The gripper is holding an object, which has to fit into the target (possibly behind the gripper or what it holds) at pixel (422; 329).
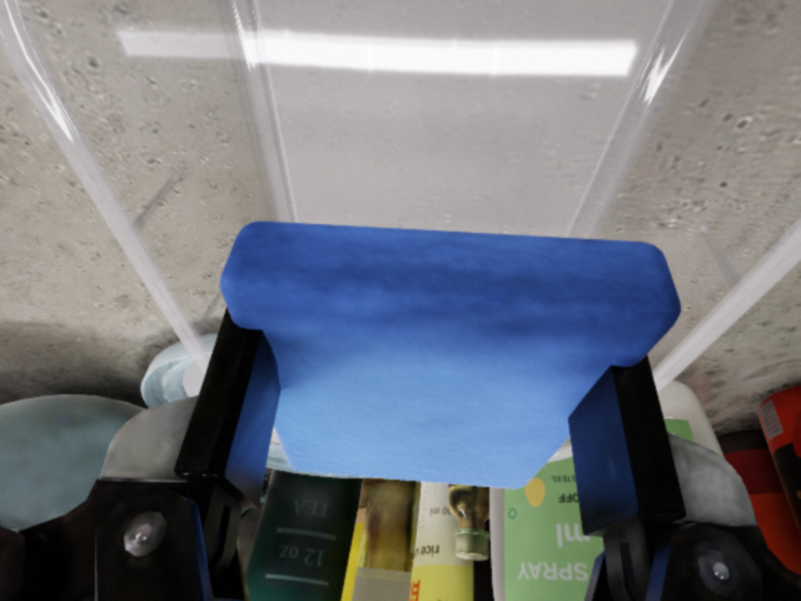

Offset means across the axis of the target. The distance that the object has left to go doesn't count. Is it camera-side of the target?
No.
